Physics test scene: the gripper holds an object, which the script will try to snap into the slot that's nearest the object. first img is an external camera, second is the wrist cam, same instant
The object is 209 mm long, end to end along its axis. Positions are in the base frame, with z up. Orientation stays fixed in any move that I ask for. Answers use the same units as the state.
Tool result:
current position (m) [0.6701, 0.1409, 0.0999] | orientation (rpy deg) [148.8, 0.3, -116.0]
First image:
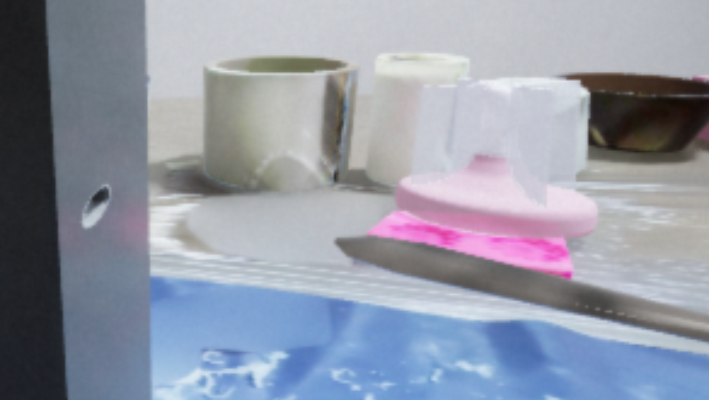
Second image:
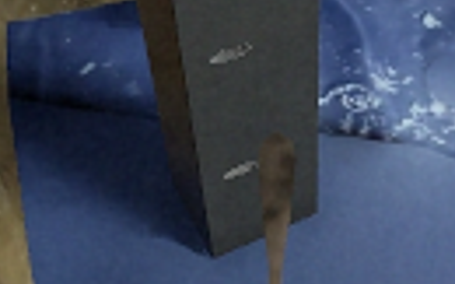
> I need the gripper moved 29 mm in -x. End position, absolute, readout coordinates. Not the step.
[0.6411, 0.1409, 0.0999]
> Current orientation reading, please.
[148.8, 0.3, -116.0]
